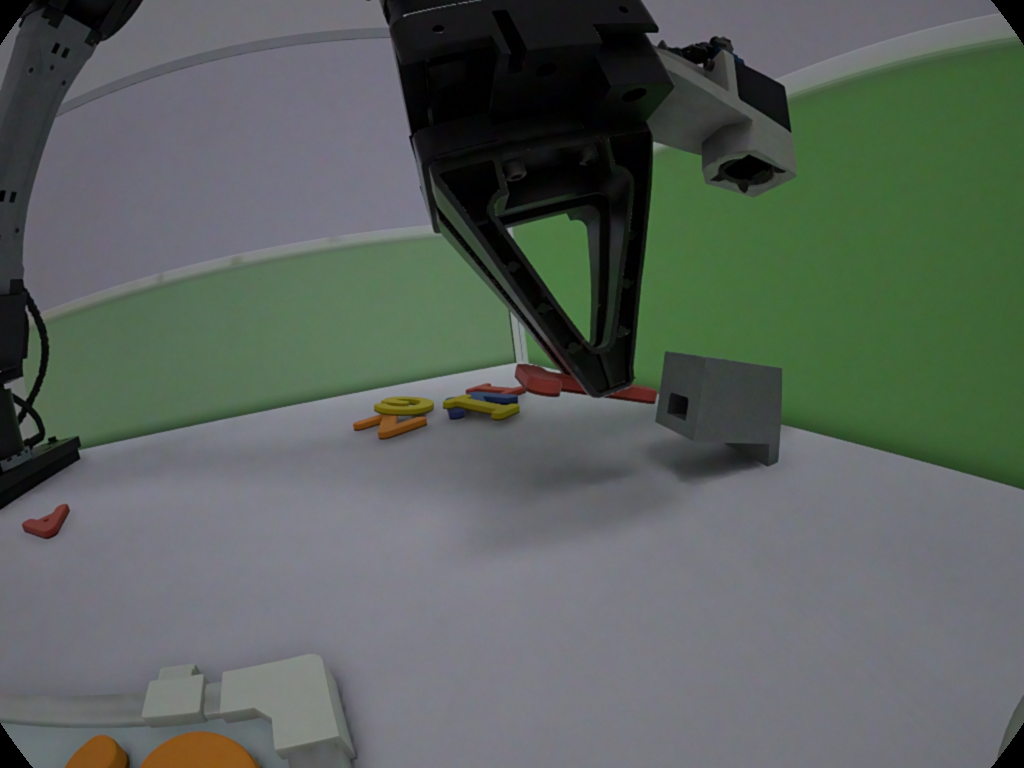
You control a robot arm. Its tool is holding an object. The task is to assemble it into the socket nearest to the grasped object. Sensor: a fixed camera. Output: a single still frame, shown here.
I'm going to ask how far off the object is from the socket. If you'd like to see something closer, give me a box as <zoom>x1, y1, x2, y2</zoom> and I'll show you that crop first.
<zoom>540, 340, 720, 520</zoom>
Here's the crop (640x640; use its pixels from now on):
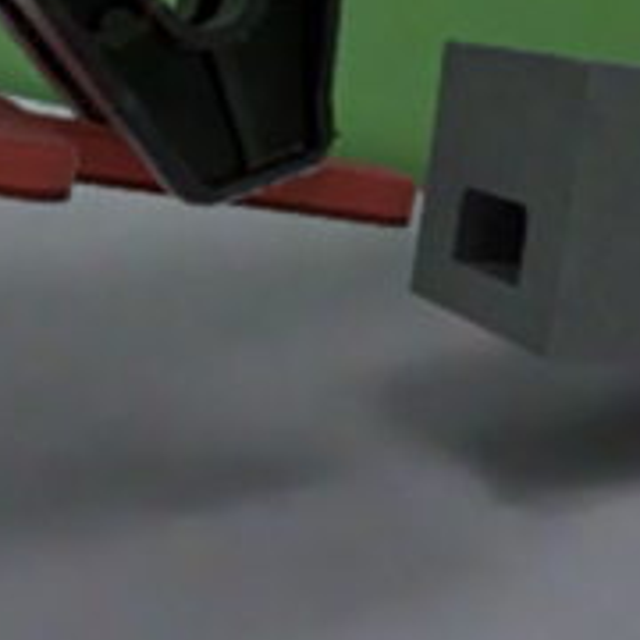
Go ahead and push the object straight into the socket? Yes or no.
No. Tilt the object's tail end 3° toward the bottom of the picture, pivoting on its leading end. Roll it 2° anticlockwise, as seen from its tail end. Move the object 2.7 mm toward the bottom of the picture and 2.6 mm away from the viewer. Then push it straight in.
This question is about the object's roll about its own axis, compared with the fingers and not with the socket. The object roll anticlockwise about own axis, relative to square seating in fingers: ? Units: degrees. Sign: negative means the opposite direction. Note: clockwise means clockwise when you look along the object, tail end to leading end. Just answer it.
-7
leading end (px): (409, 198)
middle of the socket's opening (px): (489, 234)
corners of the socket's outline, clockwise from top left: (463, 184), (530, 206), (517, 288), (451, 259)
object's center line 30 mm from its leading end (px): (92, 151)
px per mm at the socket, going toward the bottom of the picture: 10.7
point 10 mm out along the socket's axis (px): (397, 227)
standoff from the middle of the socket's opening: 10.4 mm
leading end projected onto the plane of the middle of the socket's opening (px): (506, 206)
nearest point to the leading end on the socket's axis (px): (393, 227)
